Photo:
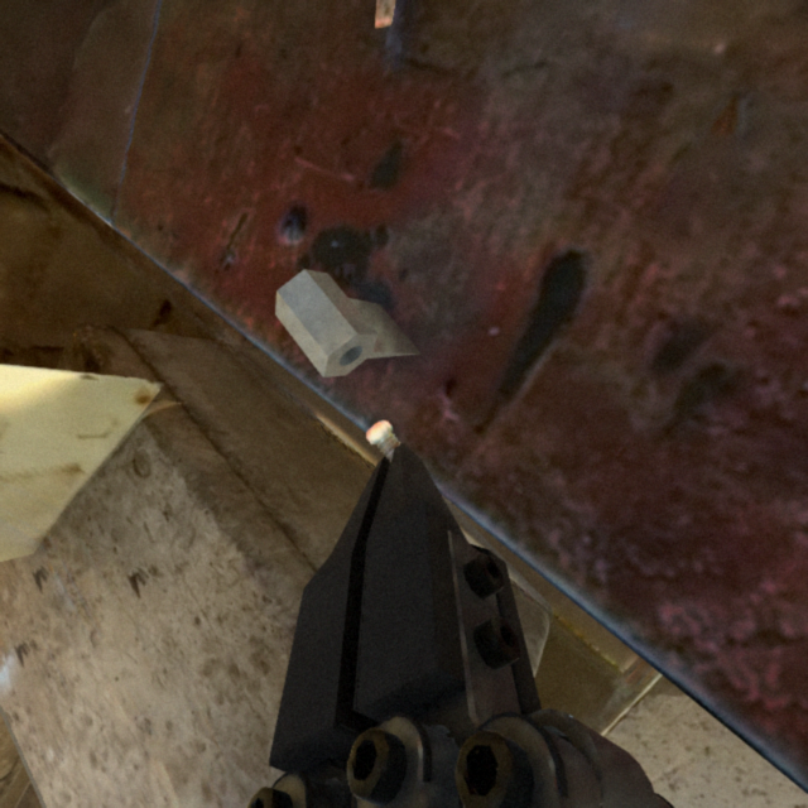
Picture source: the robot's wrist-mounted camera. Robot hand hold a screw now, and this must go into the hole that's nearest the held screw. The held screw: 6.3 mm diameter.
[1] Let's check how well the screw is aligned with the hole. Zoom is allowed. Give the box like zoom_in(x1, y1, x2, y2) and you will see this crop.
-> zoom_in(300, 310, 480, 490)
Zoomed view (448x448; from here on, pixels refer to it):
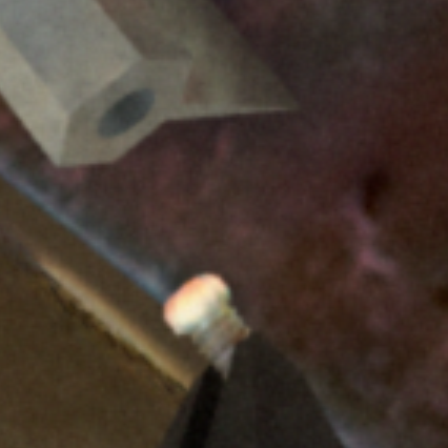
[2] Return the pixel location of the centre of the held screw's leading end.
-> [184, 288]
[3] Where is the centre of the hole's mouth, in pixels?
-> [126, 113]
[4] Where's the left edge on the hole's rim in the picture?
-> [98, 135]
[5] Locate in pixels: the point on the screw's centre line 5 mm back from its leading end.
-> [217, 330]
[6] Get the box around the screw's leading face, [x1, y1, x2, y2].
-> [157, 266, 211, 309]
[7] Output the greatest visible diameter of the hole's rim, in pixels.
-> 70 px
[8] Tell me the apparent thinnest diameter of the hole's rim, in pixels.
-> 30 px
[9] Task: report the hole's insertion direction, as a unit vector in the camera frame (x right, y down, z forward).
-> [-0.60, -0.75, 0.28]
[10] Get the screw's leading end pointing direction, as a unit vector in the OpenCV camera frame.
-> [-0.62, -0.77, 0.17]
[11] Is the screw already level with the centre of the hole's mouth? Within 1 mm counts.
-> no
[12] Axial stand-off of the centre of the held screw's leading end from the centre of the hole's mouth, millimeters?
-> 19.0 mm
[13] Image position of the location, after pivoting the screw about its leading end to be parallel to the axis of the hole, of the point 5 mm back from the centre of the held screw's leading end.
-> [216, 329]
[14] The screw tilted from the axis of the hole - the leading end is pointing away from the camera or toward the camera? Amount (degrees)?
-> toward, 7 degrees
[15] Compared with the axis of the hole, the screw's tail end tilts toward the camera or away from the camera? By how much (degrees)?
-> away, 7 degrees
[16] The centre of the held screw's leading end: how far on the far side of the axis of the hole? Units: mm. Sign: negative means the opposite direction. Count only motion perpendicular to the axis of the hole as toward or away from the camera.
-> -2.7
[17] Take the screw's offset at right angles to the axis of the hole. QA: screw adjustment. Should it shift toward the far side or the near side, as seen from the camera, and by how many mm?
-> Far side, 2.7 mm
